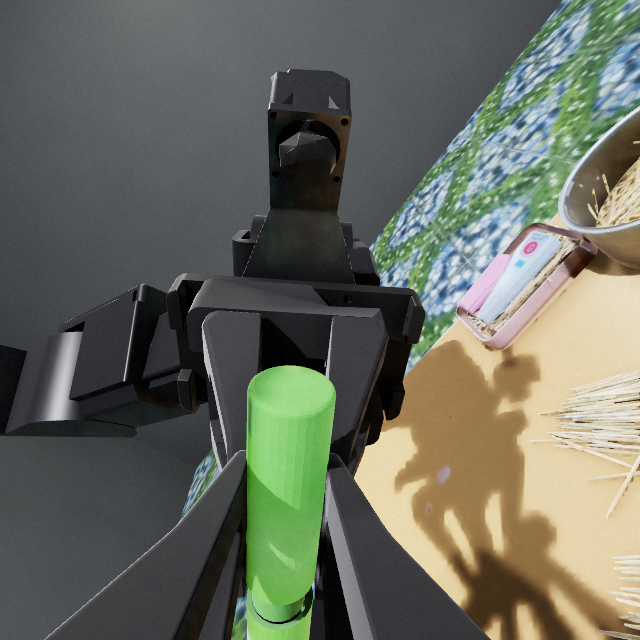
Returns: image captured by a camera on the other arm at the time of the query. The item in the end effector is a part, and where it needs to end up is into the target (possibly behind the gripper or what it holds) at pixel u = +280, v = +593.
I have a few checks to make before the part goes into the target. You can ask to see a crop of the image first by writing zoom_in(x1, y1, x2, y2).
zoom_in(160, 410, 390, 640)
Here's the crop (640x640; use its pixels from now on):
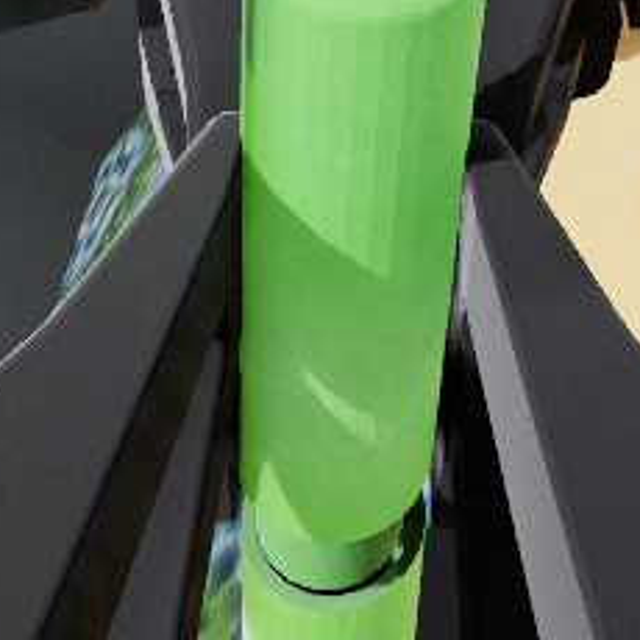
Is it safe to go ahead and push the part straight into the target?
Not yet. Shift the part 1.8 mm further from the camera. Then guide it straight in.
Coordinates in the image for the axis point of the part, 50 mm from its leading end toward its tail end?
(355, 122)
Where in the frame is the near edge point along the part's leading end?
(326, 591)
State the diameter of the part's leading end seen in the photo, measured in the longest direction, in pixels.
150 px
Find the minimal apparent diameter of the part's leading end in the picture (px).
144 px
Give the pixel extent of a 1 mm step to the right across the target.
9.7
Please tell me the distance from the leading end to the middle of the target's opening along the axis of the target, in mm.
2.8 mm
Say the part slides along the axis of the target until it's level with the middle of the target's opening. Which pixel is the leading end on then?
(329, 529)
